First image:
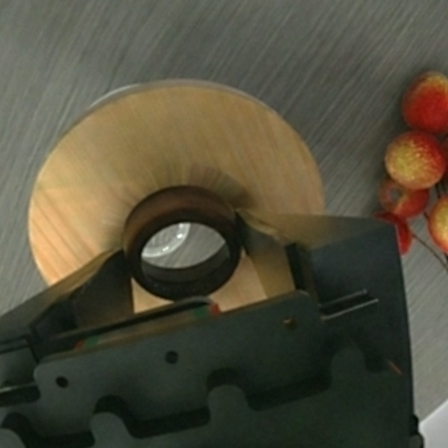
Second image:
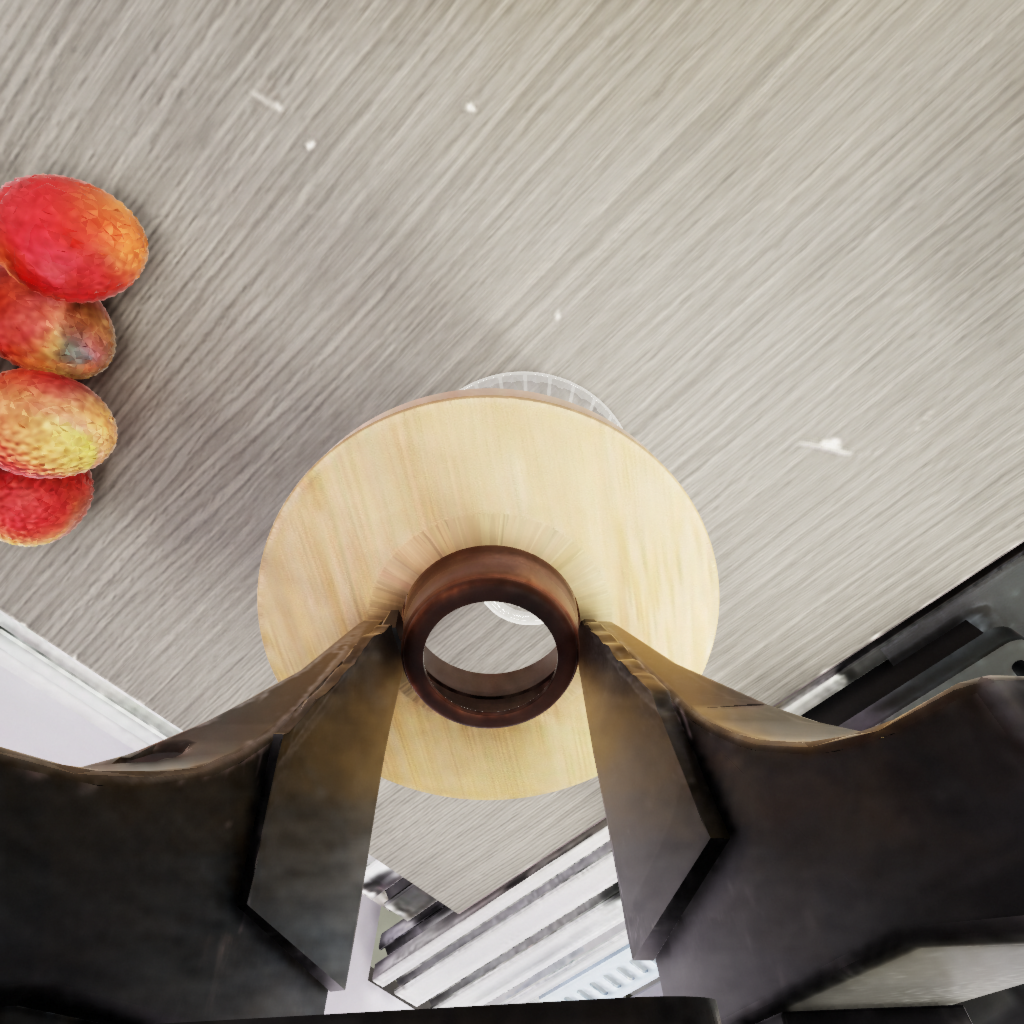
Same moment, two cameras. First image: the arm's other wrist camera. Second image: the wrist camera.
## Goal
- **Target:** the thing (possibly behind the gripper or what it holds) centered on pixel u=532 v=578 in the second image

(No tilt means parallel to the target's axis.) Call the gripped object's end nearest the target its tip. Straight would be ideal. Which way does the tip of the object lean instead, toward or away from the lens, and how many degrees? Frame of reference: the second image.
Away from the lens, 2°

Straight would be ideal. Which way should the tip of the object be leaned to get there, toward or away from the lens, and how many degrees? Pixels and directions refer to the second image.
Toward the lens, 2°

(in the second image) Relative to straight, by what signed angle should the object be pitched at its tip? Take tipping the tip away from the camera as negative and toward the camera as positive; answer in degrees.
+2°

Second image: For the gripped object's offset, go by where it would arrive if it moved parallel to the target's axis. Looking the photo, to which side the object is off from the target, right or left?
Left

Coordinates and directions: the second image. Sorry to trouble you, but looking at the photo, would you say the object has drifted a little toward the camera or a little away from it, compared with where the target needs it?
away

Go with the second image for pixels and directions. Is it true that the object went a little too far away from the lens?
Yes
